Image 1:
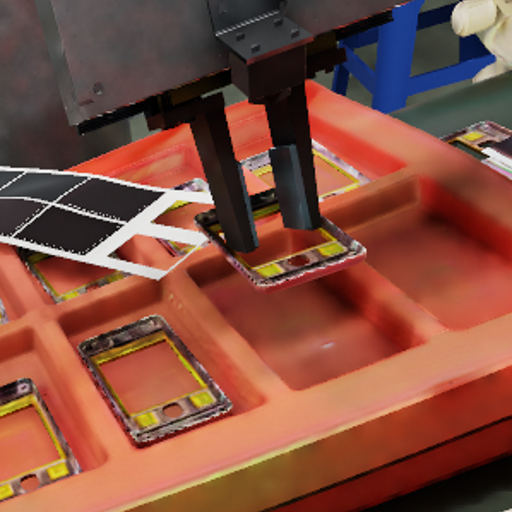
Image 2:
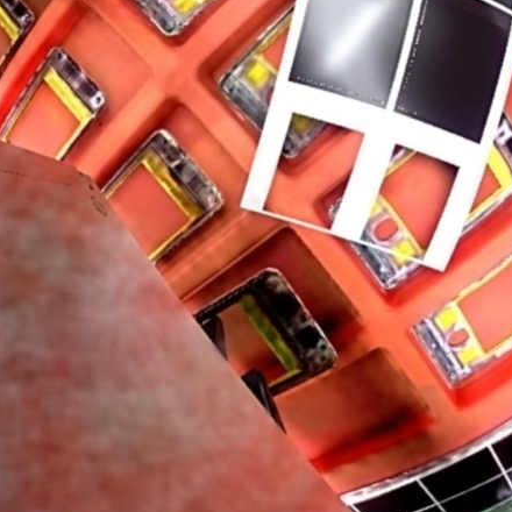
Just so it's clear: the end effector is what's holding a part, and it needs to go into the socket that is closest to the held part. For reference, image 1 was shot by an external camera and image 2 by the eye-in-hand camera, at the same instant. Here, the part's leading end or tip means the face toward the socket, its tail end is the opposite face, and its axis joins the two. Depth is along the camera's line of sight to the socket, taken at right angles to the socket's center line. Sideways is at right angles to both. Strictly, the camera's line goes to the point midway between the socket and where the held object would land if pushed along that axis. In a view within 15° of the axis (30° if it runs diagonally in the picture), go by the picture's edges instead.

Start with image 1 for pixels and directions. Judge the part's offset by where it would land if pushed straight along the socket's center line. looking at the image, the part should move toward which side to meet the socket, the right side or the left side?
the right side
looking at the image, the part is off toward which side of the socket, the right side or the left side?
the left side
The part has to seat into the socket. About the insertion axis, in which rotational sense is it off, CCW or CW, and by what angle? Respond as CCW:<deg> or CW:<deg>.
CW:4.8
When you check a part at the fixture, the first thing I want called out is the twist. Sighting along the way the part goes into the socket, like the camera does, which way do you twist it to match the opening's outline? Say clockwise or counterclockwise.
counterclockwise
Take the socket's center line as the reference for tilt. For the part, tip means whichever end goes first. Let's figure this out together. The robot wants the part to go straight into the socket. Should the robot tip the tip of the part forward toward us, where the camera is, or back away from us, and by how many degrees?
Back away from us, 4.3 degrees.
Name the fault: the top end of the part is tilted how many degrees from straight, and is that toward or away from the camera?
4.3 degrees away from the camera
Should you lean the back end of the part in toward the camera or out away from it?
toward
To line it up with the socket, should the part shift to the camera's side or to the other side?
the camera's side
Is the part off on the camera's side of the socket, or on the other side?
the other side
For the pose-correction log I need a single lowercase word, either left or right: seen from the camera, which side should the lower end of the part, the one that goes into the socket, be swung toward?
left
